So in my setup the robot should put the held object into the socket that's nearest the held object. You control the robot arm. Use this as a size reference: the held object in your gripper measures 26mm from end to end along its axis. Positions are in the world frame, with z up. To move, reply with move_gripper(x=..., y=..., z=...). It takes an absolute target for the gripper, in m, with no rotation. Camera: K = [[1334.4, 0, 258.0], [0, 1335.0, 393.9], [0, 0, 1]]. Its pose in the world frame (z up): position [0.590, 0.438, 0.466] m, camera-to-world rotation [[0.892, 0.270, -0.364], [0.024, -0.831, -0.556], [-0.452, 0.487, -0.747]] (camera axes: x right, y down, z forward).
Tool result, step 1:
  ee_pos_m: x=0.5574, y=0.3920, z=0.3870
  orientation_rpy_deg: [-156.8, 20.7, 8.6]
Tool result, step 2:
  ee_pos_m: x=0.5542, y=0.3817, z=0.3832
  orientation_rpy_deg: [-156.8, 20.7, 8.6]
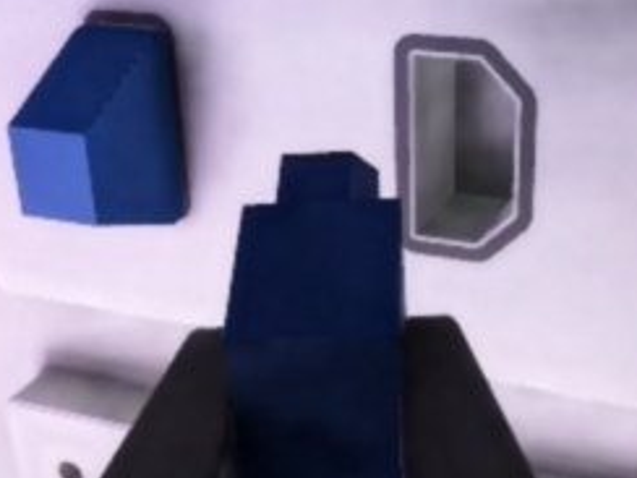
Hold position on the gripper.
move_gripper(x=0.5542, y=0.3817, z=0.3832)
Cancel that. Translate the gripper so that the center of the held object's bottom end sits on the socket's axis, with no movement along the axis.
move_gripper(x=0.5587, y=0.3824, z=0.3832)
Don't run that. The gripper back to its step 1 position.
move_gripper(x=0.5574, y=0.3920, z=0.3870)
